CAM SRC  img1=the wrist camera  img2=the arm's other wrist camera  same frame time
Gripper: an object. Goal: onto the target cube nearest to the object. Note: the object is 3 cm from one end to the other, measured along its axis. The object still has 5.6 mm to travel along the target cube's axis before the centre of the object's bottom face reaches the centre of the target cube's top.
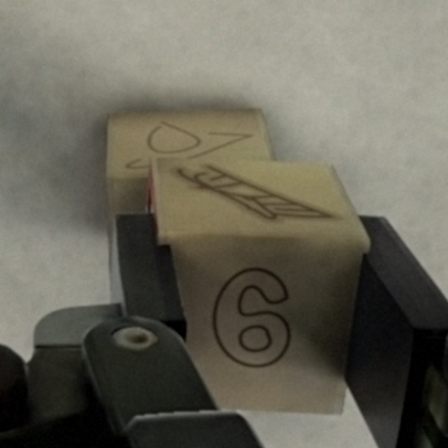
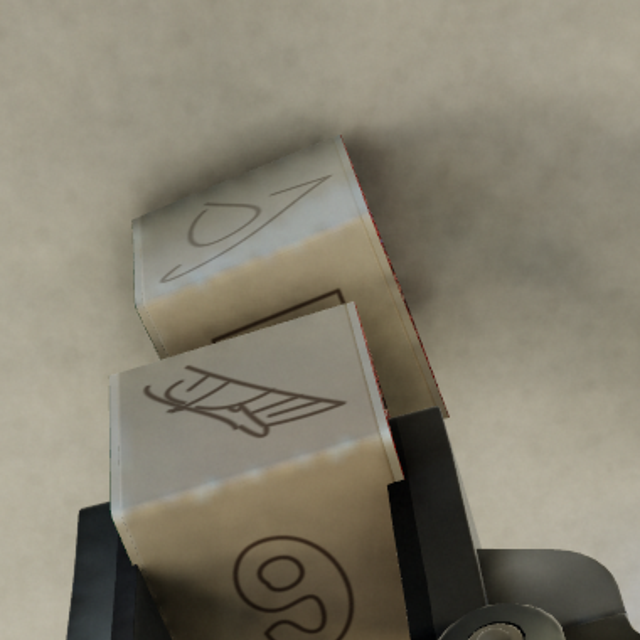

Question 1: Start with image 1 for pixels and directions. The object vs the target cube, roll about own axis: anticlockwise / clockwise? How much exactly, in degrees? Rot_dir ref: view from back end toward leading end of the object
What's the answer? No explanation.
Clockwise, 5°
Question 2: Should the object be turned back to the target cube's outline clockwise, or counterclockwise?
counterclockwise
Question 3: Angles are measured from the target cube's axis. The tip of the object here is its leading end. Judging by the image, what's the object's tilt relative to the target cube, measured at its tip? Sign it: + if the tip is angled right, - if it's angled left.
-2°
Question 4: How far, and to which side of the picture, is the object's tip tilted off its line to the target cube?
2° to the left
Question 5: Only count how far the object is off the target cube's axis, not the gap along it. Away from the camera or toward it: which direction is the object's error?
Toward the camera.
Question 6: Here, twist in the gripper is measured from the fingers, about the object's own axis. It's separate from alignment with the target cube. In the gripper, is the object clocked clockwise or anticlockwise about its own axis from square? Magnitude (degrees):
Clockwise, 1°
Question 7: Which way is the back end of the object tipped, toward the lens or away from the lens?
Toward the lens
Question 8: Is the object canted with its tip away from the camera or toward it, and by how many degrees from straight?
Tip away from the camera, 3°
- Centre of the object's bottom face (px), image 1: [231, 239]
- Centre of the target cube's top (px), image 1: [191, 249]
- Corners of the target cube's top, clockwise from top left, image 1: [105, 177], [280, 172], [273, 318], [110, 320]
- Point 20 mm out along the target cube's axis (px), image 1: [198, 311]
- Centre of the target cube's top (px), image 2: [297, 364]
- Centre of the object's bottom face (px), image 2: [267, 439]
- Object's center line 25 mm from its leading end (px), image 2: [286, 559]
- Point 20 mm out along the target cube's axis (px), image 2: [313, 441]
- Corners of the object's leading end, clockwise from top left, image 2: [108, 373], [353, 298], [415, 501], [188, 568]
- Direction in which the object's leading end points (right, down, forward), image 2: [-0.10, -0.54, 0.83]
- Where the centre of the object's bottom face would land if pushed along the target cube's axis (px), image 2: [264, 418]
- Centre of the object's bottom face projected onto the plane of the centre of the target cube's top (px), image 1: [228, 223]
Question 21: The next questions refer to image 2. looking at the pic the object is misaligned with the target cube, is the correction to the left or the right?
to the right
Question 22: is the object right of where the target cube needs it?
no
